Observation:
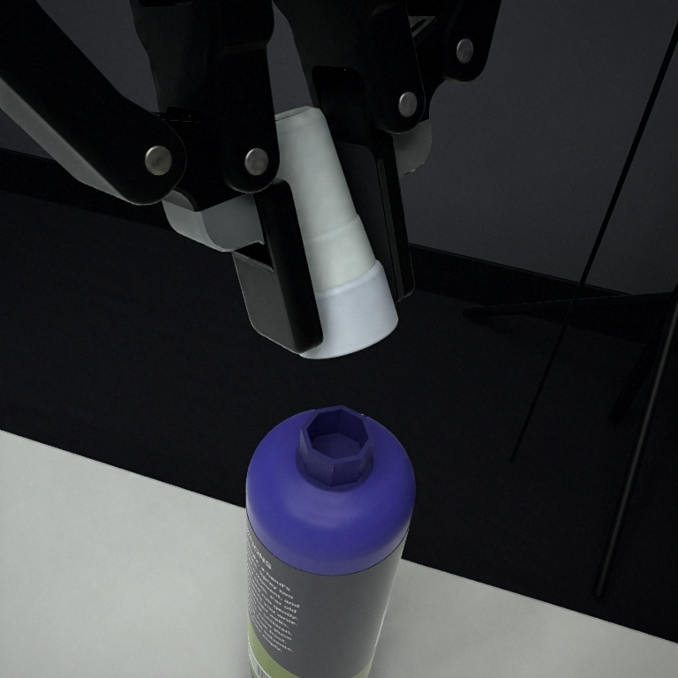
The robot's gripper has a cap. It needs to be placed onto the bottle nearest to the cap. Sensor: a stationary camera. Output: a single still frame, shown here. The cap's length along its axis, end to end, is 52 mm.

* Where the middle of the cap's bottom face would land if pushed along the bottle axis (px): (335, 432)
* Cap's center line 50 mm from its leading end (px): (279, 124)
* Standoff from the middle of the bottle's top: 38 mm
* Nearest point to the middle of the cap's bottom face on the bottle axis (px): (350, 336)
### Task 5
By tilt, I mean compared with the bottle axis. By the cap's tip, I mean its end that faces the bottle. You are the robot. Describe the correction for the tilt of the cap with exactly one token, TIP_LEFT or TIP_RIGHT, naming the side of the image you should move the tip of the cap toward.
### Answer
TIP_LEFT
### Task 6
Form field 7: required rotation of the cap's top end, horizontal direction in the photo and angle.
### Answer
Right, 23°
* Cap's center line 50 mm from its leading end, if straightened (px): (369, 152)
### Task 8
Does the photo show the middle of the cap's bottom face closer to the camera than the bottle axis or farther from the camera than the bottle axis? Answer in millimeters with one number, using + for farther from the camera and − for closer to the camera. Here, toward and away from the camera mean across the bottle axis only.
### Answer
0
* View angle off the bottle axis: 37°
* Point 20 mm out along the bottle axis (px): (344, 386)
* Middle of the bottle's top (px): (338, 433)
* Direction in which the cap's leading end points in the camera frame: [0.29, 0.90, 0.33]
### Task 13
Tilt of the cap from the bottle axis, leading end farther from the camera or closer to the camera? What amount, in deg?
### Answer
Closer, 25°
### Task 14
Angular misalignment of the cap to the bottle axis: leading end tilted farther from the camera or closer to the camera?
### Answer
Closer
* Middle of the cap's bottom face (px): (347, 335)
